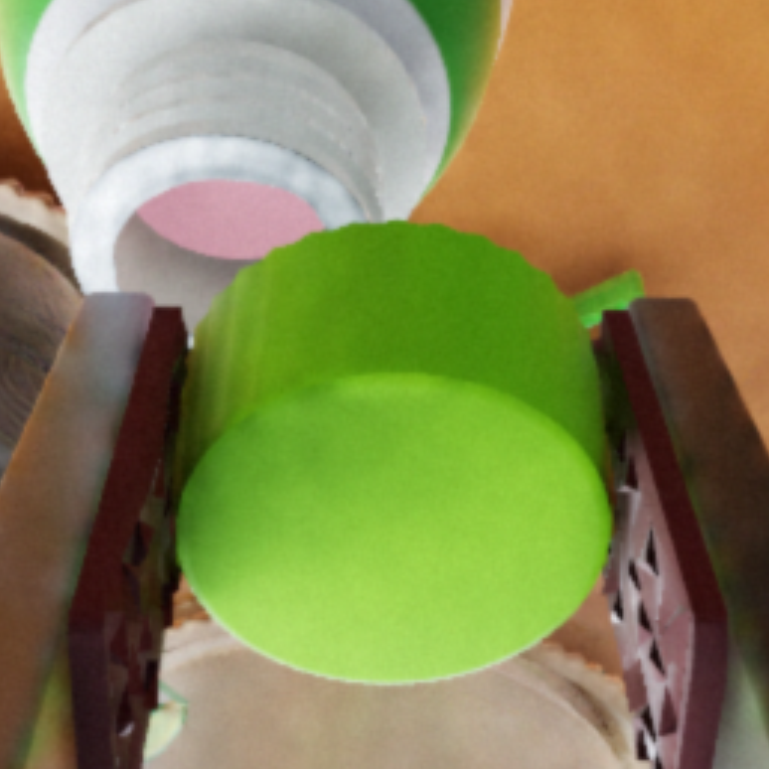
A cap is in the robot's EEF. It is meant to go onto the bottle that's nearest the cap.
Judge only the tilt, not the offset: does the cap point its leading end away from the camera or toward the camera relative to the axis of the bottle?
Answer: away
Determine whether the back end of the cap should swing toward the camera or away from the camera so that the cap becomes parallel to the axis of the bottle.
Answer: away
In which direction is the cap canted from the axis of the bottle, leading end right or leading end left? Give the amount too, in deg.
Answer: 0.1° right
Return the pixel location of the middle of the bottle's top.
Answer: [224, 259]
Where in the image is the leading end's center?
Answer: [391, 391]
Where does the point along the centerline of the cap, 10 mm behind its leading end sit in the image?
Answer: [393, 481]
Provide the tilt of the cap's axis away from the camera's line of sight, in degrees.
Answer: 39.6
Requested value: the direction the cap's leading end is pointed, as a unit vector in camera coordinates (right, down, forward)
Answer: [-0.05, -0.61, 0.79]
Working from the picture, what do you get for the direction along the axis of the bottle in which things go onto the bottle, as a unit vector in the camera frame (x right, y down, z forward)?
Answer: [-0.04, -0.67, 0.74]
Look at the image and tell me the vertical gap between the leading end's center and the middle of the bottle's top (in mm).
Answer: 16
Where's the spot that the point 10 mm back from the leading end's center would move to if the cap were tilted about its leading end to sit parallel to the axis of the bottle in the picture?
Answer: [393, 489]
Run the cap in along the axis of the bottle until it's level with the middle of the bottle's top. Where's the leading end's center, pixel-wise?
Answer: [390, 260]
